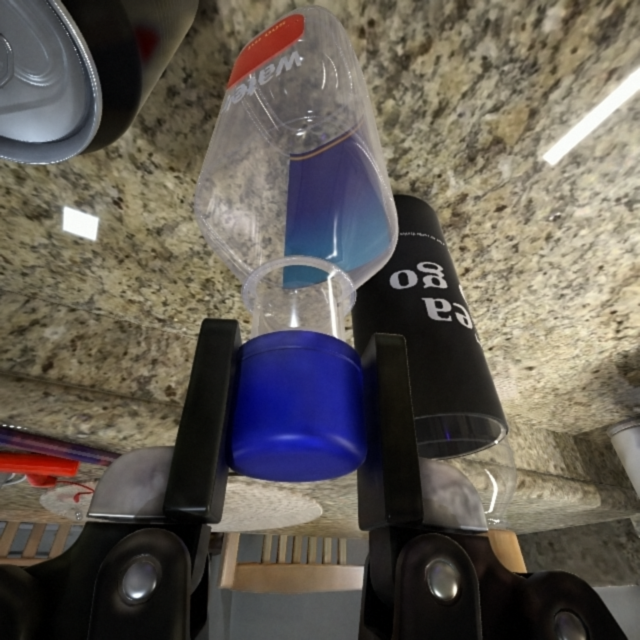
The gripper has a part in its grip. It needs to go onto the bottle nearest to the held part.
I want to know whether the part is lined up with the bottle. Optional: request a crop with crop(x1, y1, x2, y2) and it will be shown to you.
crop(170, 300, 410, 540)
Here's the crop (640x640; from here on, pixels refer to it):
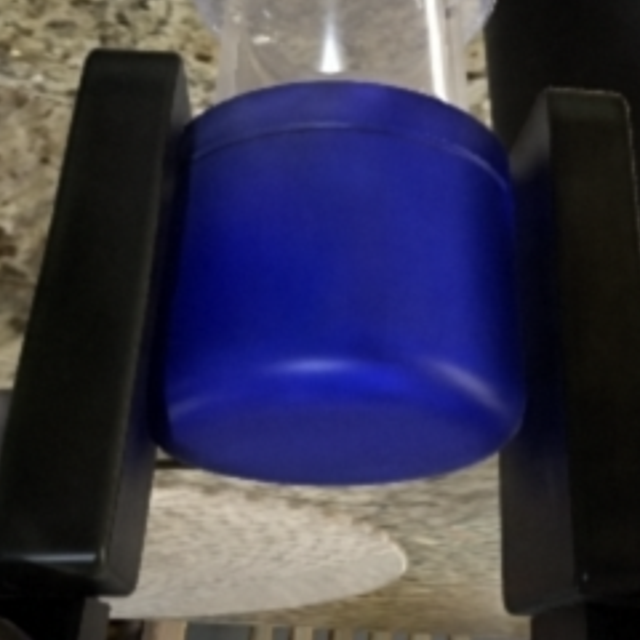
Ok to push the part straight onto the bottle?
No. Shift the part 4.5 mm further from the camera. Then push it straight on.
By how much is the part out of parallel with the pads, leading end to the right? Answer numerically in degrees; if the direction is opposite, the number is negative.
-1
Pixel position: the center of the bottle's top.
(341, 147)
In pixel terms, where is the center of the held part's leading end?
(339, 176)
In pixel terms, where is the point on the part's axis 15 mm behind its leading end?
(334, 338)
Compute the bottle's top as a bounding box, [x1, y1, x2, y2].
[210, 71, 471, 208]
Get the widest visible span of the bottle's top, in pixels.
262 px
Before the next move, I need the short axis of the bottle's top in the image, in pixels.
138 px
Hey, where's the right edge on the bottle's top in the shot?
(471, 148)
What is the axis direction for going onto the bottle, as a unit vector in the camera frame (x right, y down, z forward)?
[-0.02, -0.80, 0.60]
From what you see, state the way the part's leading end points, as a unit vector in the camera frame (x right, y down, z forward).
[-0.01, -0.80, 0.60]
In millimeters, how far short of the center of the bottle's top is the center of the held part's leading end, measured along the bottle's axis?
5.9 mm
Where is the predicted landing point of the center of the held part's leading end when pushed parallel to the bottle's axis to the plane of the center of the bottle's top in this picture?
(340, 121)
